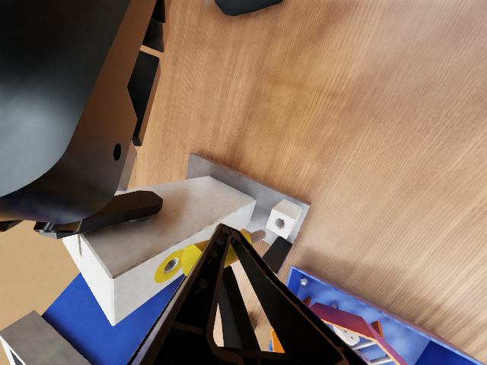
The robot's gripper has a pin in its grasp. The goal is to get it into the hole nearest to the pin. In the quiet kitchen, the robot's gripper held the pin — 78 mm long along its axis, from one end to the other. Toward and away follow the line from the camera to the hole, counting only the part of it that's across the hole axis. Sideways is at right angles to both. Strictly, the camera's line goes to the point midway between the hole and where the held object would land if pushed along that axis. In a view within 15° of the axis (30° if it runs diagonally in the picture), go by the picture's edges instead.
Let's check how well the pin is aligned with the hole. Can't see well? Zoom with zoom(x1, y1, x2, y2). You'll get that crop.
zoom(210, 180, 310, 280)
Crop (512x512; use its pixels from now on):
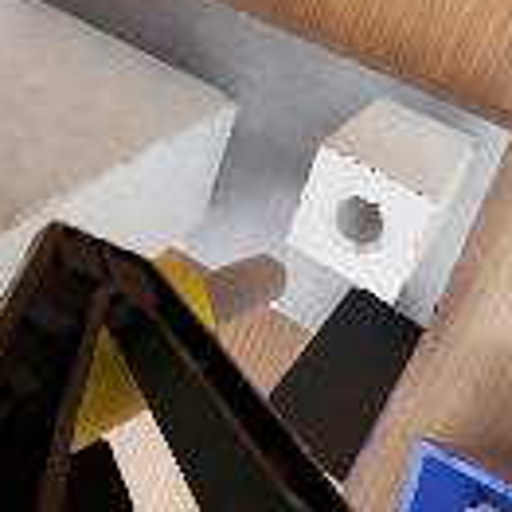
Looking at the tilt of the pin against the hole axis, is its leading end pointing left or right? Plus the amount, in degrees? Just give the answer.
right, 9 deg
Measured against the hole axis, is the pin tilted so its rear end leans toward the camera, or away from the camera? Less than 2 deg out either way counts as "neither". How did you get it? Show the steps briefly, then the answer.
Leading end at [276, 272]
30 mm back along its center line: [186, 310]
If it were straight, that would be at [188, 364]
The difference has a component of 30.1 px toward the camera
At about 5.46 px/mm, that's 30.1 / 5.46 = 5.5 mm
Its rear end leans asin(5.5 / 30) = 11° that way, so its leading end points away from the camera
Final answer: toward
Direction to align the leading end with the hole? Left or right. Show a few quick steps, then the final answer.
Leading end at [276, 272], hole at [355, 223]
Gap along the axis ≈ 28.2 mm
Pushed straight in, it lands at [335, 213]
Its miss has a component of 22.2 px left
Scale that way ≈ 5.31 px/mm
Offset = 22.2 / 5.31 = 4.2 mm
Final answer: right
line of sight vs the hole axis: 30 deg
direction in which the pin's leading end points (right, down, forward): [0.53, 0.10, 0.84]
